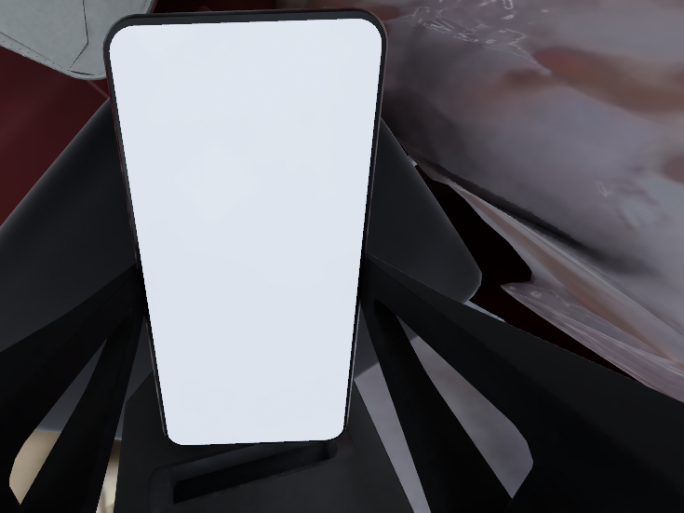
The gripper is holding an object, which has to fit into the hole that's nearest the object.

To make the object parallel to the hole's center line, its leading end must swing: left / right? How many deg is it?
left, 1.4 degrees
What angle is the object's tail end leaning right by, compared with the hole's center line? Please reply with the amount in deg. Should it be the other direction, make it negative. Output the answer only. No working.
-1.4
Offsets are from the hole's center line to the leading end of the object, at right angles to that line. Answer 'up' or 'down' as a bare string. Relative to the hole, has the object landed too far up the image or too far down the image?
up
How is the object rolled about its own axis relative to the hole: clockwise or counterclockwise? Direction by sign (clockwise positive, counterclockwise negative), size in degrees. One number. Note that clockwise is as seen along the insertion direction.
10.2
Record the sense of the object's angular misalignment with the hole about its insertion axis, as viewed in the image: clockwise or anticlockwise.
clockwise
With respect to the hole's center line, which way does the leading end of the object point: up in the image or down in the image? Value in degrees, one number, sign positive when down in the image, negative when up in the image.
12.8
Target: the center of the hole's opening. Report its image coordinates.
(254, 462)
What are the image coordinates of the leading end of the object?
(255, 434)
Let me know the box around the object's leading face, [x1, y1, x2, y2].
[176, 421, 335, 449]
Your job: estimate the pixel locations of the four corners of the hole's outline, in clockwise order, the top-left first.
(167, 468), (328, 424), (339, 455), (167, 505)
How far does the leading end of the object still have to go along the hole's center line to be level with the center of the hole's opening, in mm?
Hard to tell from nearly end-on: about 20 to 41 mm. A side view would help.
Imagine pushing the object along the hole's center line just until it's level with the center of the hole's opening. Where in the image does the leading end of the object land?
(254, 454)
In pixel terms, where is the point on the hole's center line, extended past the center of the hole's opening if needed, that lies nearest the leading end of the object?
(255, 442)
